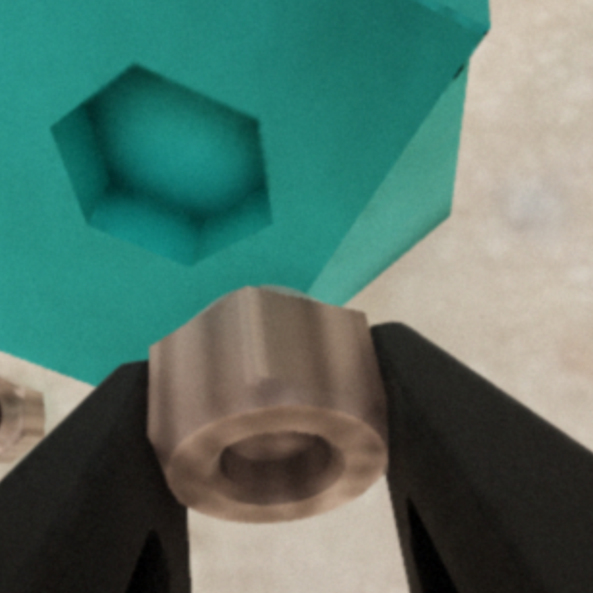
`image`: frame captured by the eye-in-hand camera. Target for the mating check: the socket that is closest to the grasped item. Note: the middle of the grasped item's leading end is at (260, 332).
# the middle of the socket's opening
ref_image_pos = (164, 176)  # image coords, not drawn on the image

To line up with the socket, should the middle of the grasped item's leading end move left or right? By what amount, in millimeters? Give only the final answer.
14.8 mm left
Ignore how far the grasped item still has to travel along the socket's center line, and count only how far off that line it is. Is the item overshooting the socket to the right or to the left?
right
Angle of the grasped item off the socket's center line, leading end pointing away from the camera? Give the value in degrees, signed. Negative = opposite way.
4.8
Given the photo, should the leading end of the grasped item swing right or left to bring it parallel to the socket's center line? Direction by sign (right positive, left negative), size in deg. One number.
14.3
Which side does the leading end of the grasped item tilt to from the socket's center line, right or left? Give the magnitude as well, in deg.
14.3° left
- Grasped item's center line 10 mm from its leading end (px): (270, 416)
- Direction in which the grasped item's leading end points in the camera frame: [-0.08, -0.74, 0.66]
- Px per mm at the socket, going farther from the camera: 6.7
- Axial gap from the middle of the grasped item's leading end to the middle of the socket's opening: 20.1 mm
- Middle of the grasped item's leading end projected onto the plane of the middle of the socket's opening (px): (291, 203)
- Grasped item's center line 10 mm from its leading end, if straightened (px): (240, 416)
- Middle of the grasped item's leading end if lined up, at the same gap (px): (110, 300)
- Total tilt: 15.1°
